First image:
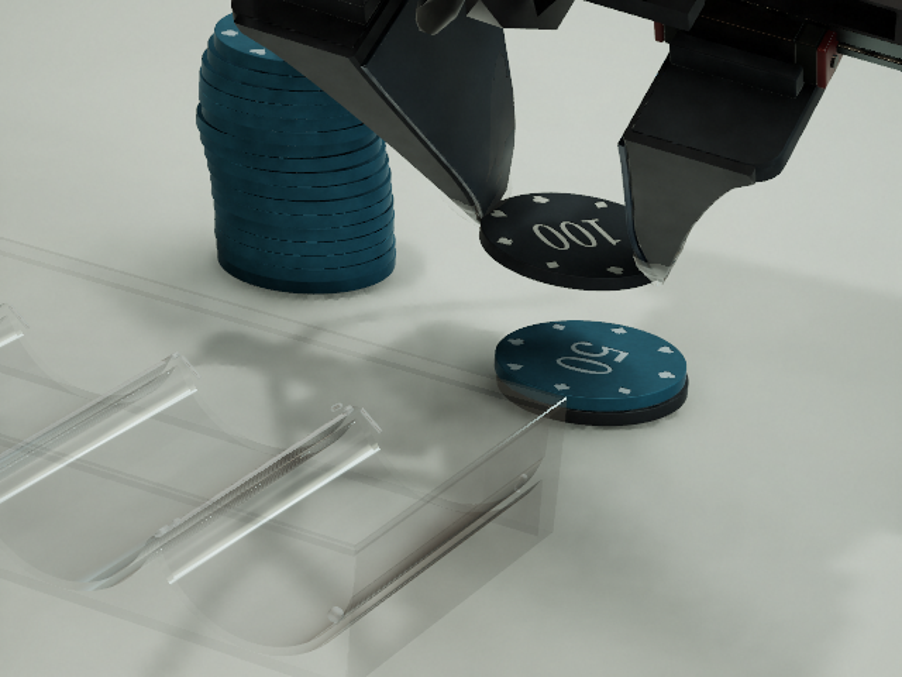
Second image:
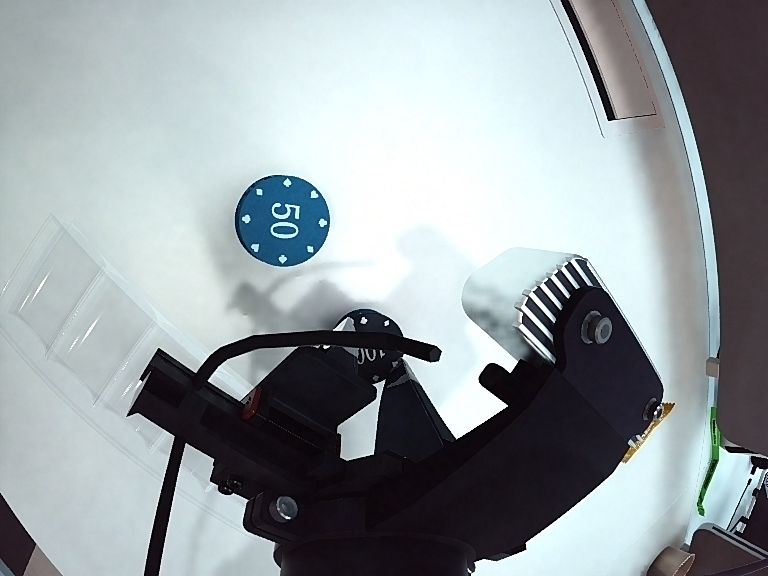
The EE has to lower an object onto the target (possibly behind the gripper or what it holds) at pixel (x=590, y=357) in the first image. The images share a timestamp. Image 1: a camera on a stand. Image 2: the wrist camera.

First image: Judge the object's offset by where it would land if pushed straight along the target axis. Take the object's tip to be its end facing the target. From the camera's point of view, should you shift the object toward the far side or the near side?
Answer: The near side
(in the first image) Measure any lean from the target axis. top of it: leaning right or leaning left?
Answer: right
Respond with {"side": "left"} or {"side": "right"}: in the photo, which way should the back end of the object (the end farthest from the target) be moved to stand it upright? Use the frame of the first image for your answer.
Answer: {"side": "left"}
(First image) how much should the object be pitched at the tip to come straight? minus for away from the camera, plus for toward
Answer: +3°
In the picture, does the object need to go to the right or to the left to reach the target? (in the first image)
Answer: It needs to go to the right.
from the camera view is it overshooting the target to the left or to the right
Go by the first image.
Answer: to the left
